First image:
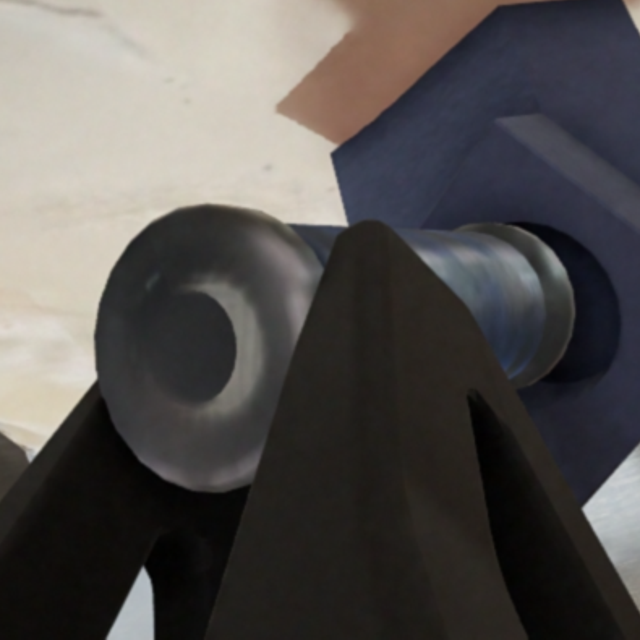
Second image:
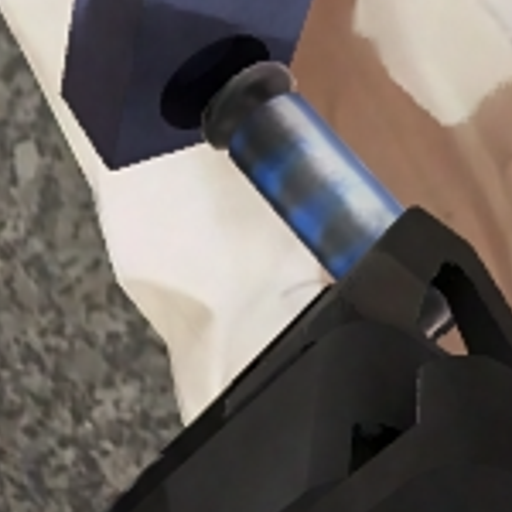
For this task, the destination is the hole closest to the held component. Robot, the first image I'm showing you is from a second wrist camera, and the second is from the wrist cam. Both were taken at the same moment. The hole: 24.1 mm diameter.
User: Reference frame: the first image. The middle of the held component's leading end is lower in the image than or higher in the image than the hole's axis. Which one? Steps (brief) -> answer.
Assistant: Leading end at [496, 306], hole at [524, 315]
Gap along the axis ≈ 4.8 mm
Pushed straight in, it lands at [508, 298]
Its miss has a component of 15.8 px toward the top of the picture
Scale that way ≈ 7.7 px/mm
Offset = 15.8 / 7.7 = 2.1 mm
So: Higher
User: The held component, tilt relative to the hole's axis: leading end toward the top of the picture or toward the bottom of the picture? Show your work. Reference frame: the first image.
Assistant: Leading end at [496, 306]
50 mm back along its center line: [259, 337]
If it were straight, that would be at [293, 442]
The difference has a component of 96.3 px toward the top of the picture
At about 12.57 px/mm, that's 96.3 / 12.57 = 7.7 mm
Its back end leans asin(7.7 / 50) = 9° that way, so its leading end points toward the bottom of the picture
So: Down
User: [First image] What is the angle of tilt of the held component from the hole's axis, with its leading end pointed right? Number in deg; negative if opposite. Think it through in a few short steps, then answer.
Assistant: Leading end at [496, 306]
50 mm back along its center line: [259, 337]
If it were straight, that would be at [293, 442]
The difference has a component of 38.2 px left
At about 11.25 px/mm, that's 38.2 / 11.25 = 3.4 mm
Its back end leans asin(3.4 / 50) = 4° that way, so its leading end points right
So: 4
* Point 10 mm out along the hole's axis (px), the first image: [500, 334]
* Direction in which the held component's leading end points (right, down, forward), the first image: [0.49, 0.07, 0.87]
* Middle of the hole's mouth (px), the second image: [215, 83]
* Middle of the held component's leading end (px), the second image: [240, 98]
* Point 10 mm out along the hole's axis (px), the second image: [242, 119]
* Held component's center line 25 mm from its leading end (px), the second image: [323, 192]
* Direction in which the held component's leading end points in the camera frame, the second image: [-0.66, -0.72, 0.23]
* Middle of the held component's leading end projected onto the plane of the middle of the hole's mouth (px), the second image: [228, 81]
